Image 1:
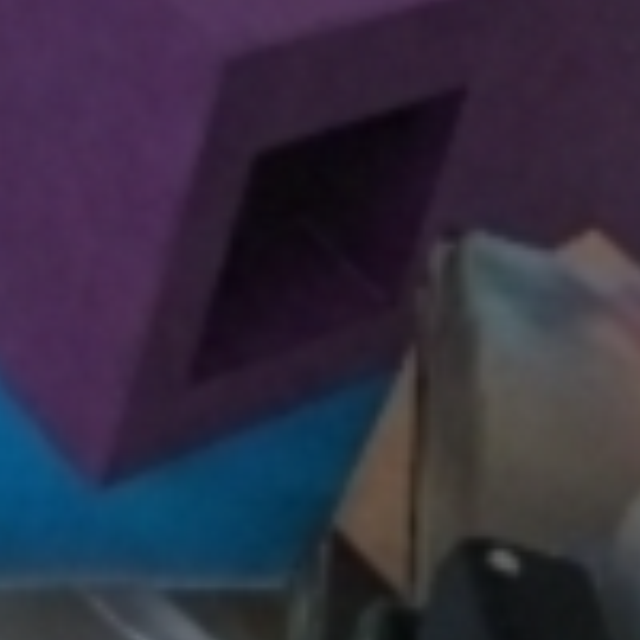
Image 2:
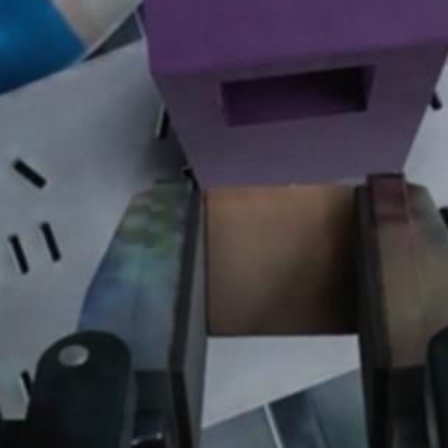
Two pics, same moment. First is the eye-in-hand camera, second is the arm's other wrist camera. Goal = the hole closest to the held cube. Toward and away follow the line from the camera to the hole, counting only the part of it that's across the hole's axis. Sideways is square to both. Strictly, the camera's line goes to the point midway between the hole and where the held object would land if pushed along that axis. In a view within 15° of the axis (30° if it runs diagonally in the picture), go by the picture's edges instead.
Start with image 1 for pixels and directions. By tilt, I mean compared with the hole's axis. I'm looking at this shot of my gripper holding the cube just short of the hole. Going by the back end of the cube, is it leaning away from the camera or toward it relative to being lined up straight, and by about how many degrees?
Away from the camera, 8°

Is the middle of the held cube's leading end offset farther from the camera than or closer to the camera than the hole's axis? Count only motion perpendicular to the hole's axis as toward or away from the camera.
farther

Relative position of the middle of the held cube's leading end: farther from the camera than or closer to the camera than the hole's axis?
farther

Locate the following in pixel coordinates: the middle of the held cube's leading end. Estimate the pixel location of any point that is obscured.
(464, 371)

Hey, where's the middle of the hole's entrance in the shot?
(329, 234)

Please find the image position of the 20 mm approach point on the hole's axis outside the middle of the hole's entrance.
(520, 417)

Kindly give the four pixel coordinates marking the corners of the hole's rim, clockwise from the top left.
(256, 152), (470, 84), (394, 308), (183, 390)

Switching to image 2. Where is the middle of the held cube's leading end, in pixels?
(279, 193)

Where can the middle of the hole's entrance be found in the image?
(295, 98)

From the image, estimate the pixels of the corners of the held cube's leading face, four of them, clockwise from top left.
(203, 186), (354, 183), (347, 200), (214, 203)

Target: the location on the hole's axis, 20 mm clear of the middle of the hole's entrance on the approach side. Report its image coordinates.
(312, 240)

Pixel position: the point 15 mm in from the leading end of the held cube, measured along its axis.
(281, 302)

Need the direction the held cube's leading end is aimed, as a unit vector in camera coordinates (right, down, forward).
[-0.01, -1.00, 0.09]

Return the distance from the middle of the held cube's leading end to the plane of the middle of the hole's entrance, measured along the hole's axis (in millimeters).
12.4 mm

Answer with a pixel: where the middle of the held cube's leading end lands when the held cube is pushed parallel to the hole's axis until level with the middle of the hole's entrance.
(269, 108)

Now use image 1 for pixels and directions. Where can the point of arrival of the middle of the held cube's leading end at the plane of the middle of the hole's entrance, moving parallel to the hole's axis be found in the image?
(350, 261)

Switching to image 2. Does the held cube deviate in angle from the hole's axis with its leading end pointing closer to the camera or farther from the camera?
closer

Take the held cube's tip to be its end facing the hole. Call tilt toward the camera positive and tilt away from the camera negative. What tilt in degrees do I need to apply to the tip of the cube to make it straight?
-5°
